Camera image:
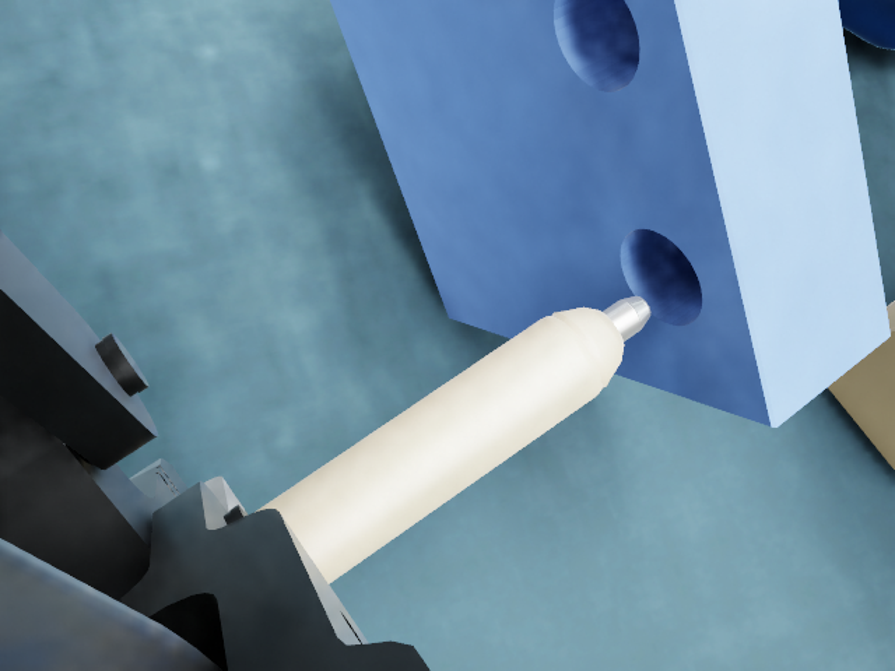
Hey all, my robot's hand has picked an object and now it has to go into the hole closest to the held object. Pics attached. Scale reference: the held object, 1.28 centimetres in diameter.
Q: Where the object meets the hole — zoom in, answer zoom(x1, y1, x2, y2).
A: zoom(340, 151, 860, 671)
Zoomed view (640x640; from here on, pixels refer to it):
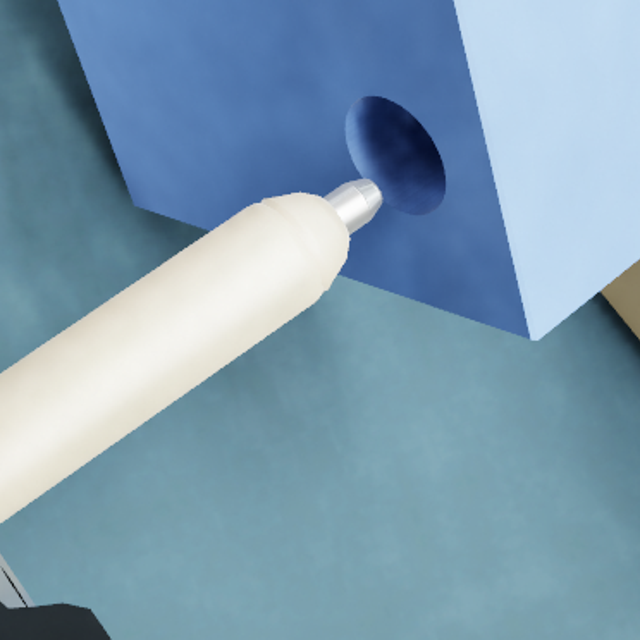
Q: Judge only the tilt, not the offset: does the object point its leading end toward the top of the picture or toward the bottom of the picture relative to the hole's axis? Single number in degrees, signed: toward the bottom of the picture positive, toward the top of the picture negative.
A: -0.7
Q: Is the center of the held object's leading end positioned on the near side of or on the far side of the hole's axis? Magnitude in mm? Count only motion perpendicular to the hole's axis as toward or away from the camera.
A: 0 mm
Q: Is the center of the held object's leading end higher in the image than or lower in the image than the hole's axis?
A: lower
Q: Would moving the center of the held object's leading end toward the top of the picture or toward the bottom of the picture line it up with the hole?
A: up
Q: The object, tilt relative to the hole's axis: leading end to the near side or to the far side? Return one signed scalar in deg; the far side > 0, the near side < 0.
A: -12.3
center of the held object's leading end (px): (374, 189)
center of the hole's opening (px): (393, 156)
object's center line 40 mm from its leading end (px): (79, 393)
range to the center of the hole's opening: 13.9 cm
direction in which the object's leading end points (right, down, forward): [0.82, -0.54, 0.19]
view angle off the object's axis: 68.7 deg
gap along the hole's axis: 5 mm
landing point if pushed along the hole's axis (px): (404, 170)
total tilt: 12.3 deg
